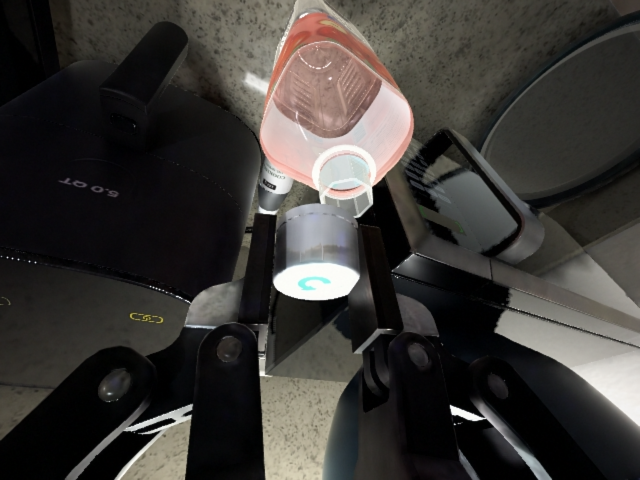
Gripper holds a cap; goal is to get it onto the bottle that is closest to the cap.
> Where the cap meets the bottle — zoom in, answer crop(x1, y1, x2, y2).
crop(200, 150, 390, 340)
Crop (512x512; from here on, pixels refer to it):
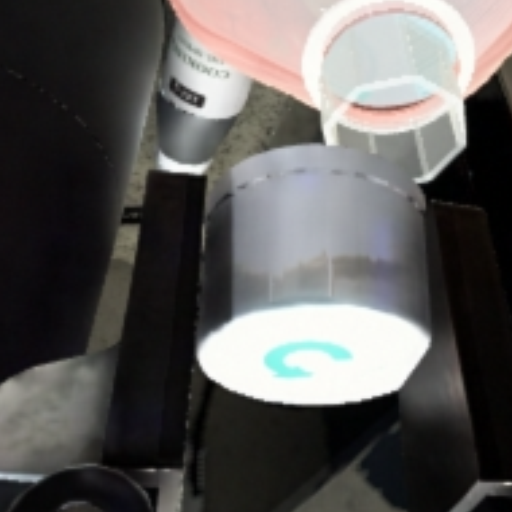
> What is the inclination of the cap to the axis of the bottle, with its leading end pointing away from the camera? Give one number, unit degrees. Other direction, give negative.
-7
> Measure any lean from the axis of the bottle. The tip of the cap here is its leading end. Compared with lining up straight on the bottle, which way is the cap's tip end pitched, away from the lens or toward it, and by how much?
Toward the lens, 7°
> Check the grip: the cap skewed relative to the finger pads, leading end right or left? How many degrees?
0 degrees
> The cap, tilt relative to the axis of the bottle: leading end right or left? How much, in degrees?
3 degrees right
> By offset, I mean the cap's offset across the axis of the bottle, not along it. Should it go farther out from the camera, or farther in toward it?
Farther out from the camera, 6.3 mm.
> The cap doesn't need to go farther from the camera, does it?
Yes, it does.
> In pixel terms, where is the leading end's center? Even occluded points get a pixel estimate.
(317, 214)
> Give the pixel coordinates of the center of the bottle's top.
(394, 136)
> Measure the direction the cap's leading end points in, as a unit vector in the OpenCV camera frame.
[-0.01, -0.83, 0.56]
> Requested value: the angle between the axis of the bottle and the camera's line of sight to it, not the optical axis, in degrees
40
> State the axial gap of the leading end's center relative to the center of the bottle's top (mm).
22.2
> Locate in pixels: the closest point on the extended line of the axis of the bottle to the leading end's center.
(412, 232)
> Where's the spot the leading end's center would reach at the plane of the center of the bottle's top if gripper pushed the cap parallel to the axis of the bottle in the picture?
(311, 117)
